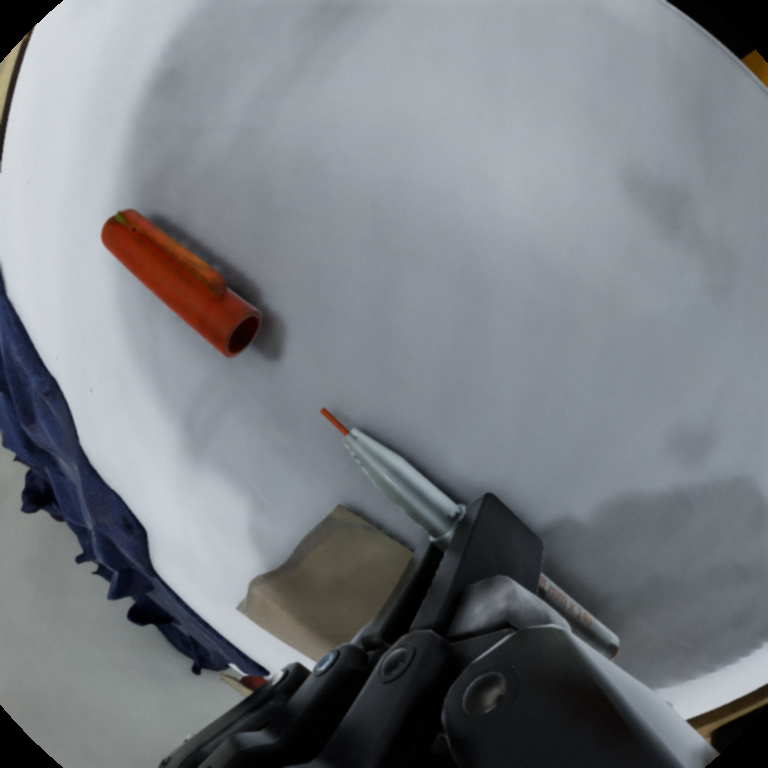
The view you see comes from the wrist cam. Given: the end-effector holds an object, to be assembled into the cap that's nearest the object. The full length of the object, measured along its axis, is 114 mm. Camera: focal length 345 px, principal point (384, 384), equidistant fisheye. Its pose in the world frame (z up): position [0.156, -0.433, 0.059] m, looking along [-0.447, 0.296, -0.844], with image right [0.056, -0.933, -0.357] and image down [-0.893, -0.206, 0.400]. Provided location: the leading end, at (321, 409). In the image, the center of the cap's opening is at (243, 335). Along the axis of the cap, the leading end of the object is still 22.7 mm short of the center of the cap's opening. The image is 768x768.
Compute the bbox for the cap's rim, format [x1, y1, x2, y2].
[228, 316, 258, 353]

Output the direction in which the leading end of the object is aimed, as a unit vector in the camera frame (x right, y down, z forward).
[-0.73, -0.67, 0.07]

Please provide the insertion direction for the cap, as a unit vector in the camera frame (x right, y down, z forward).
[-0.81, -0.58, 0.05]

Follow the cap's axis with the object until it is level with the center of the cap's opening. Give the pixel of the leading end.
(247, 352)

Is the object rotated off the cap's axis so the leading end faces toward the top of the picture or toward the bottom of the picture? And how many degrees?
up, 7.1°

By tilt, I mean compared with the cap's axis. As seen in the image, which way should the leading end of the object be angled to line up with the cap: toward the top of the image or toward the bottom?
bottom

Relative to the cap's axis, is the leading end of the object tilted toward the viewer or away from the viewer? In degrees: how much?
away, 0.2°

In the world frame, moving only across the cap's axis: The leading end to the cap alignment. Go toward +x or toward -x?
+x

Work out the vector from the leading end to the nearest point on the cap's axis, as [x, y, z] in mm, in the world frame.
[5.8, -3.0, 3.7]

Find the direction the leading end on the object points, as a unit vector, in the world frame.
[0.53, 0.85, -0.07]

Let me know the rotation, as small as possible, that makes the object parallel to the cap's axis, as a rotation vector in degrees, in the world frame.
[4, -2, 5]

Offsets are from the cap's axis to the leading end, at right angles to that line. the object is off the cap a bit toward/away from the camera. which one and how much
away, 7.1 mm

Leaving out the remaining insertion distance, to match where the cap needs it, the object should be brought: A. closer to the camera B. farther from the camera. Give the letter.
A
